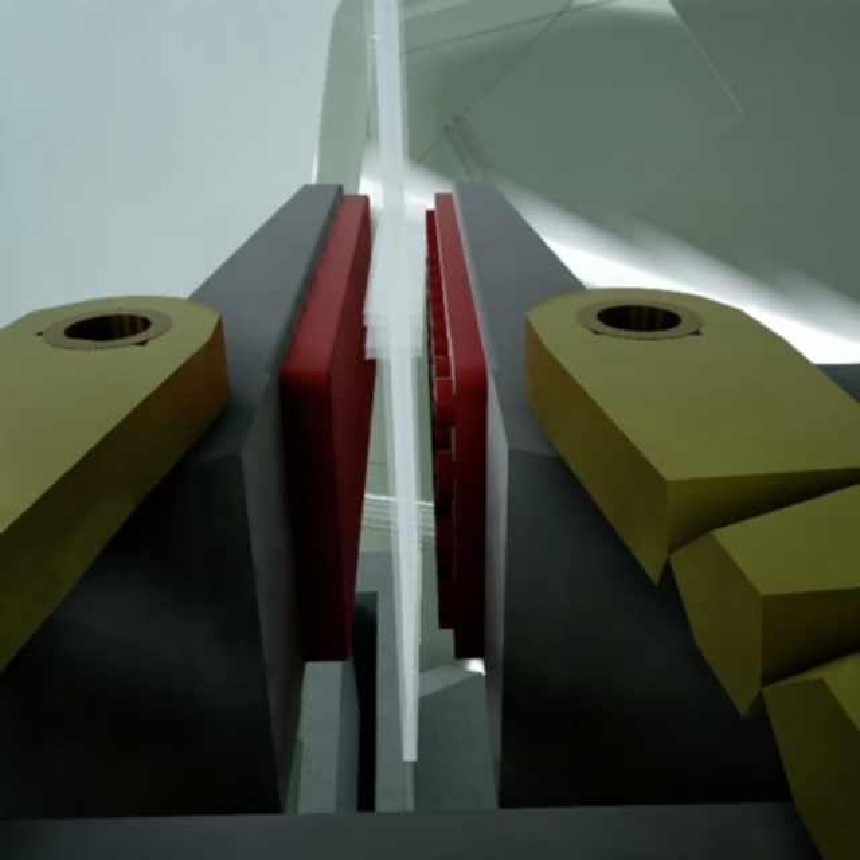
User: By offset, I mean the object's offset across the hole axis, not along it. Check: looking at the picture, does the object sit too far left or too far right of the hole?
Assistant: Too far right

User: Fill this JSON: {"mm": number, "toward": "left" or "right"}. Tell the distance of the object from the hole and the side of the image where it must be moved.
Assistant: {"mm": 10, "toward": "left"}

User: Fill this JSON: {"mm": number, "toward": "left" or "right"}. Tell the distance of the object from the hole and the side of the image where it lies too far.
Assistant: {"mm": 10, "toward": "right"}

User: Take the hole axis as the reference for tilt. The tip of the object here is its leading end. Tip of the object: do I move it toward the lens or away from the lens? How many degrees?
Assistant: Away from the lens, 11.1°

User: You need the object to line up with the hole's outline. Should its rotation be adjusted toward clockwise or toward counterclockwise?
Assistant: It should be adjusted toward counterclockwise.

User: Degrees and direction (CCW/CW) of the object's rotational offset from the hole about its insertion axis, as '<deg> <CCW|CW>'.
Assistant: 2.3 CW

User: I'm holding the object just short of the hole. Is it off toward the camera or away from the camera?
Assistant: It's off toward the camera.

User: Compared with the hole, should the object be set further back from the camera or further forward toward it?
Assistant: Further back

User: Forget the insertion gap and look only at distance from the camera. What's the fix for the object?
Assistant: Move it away from the camera.
